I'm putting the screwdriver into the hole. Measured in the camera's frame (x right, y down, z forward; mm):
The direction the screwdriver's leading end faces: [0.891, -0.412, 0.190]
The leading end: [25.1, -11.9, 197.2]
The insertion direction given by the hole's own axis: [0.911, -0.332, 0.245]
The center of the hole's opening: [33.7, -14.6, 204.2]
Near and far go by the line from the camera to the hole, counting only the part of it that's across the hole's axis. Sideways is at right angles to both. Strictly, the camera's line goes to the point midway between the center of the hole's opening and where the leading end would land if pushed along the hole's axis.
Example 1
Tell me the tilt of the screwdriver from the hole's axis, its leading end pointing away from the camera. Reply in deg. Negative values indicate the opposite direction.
-3
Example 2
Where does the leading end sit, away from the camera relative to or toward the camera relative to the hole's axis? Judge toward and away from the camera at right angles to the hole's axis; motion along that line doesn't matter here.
toward
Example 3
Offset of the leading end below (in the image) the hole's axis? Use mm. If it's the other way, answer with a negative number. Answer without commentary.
-0.5
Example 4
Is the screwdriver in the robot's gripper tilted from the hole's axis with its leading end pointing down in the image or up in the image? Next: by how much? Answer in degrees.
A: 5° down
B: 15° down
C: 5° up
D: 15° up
C
